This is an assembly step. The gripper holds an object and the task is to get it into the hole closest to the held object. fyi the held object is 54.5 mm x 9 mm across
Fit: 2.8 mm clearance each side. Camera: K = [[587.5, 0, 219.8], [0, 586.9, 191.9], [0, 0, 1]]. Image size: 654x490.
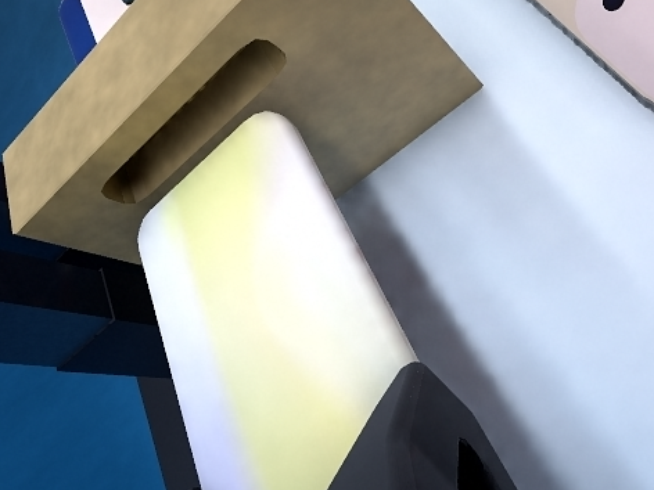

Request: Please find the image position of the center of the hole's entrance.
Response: x=189, y=130
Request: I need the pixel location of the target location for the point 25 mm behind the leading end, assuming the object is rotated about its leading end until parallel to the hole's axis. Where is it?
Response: x=234, y=246
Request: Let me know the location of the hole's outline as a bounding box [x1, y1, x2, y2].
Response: [101, 39, 286, 203]
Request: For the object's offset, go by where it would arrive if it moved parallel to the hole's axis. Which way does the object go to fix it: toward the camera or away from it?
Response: Toward the camera, 10.2 mm.
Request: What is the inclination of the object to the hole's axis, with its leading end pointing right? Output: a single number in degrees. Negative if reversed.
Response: 1
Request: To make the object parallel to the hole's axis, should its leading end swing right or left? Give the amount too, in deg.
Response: 1° left
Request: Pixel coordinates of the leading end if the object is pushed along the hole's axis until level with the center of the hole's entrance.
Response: x=197, y=154
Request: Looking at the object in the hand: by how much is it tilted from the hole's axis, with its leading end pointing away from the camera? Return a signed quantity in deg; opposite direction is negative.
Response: 0
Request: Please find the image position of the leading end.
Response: x=203, y=168
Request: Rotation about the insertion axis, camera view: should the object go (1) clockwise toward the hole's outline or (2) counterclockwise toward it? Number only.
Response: 1
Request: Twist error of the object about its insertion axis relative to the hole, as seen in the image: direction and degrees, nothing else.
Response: counterclockwise 2°
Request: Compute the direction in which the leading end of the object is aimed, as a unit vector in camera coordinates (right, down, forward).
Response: [-0.29, -0.77, 0.57]
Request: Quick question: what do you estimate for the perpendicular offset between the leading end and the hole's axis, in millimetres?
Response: 10.2
